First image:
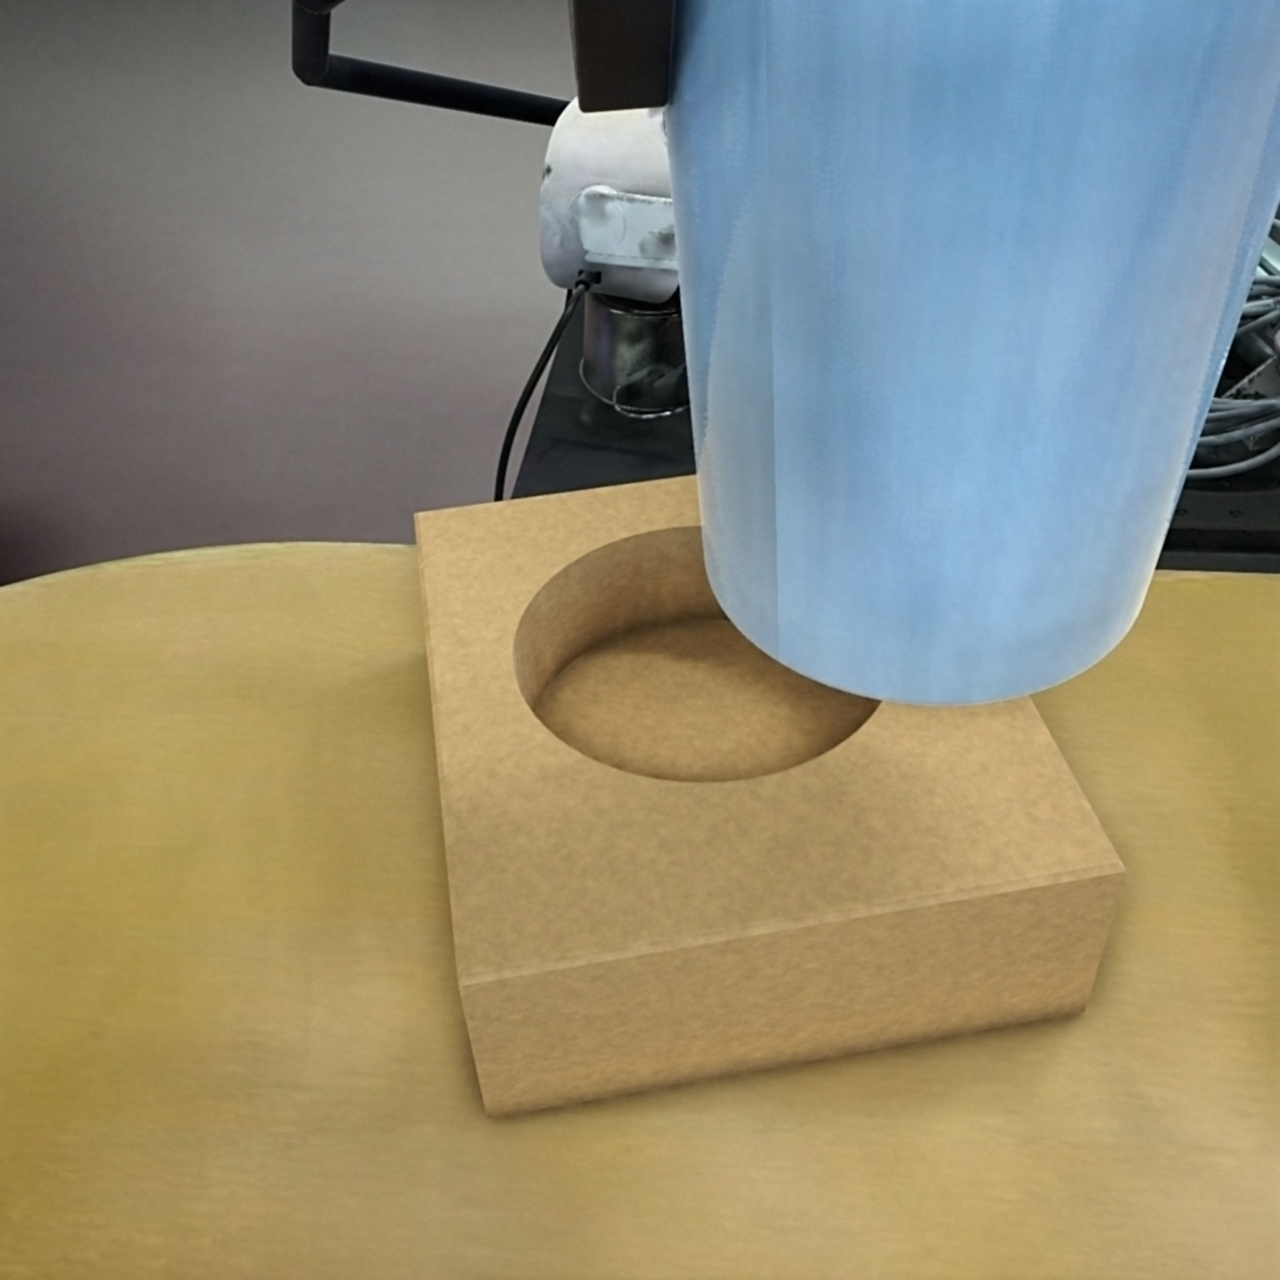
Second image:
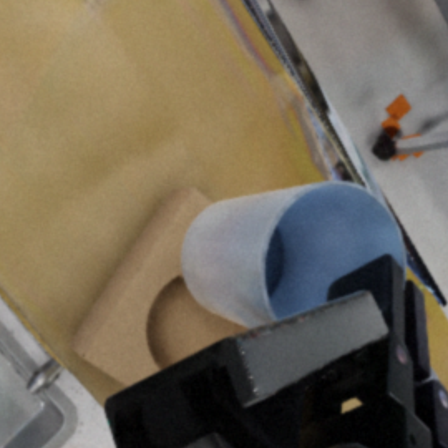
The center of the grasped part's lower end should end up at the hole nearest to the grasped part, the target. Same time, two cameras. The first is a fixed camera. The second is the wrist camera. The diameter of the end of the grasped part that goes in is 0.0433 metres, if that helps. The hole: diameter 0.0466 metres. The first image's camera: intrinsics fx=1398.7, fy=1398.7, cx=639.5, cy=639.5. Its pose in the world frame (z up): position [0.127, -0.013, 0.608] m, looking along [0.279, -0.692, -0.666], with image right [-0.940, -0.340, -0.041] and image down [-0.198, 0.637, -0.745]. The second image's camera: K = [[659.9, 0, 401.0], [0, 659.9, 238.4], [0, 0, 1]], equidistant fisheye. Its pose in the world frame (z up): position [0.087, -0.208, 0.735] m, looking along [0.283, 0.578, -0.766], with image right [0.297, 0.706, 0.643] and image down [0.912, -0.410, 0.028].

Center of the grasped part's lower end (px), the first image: (919,559)
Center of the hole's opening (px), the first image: (703,641)
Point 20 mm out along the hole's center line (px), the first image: (701,508)
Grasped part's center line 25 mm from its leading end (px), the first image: (946,330)
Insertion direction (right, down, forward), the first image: [0.04, 0.74, 0.67]
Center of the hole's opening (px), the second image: (201,328)
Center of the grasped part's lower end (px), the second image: (234,258)
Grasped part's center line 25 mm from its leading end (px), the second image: (268,261)
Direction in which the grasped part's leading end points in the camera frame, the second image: [-0.65, -0.02, 0.76]
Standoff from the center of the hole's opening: 28.6 mm
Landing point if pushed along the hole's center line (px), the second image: (203,254)
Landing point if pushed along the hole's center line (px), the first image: (895,762)

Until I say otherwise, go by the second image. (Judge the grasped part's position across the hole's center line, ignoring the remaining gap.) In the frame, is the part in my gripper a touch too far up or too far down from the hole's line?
up

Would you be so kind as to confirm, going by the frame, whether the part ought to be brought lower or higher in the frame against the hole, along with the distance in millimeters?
Lower, 28.5 mm

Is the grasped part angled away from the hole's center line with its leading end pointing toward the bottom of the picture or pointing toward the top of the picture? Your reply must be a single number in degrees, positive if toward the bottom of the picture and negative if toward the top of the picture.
0

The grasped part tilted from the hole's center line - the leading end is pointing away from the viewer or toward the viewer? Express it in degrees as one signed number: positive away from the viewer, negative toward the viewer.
-1
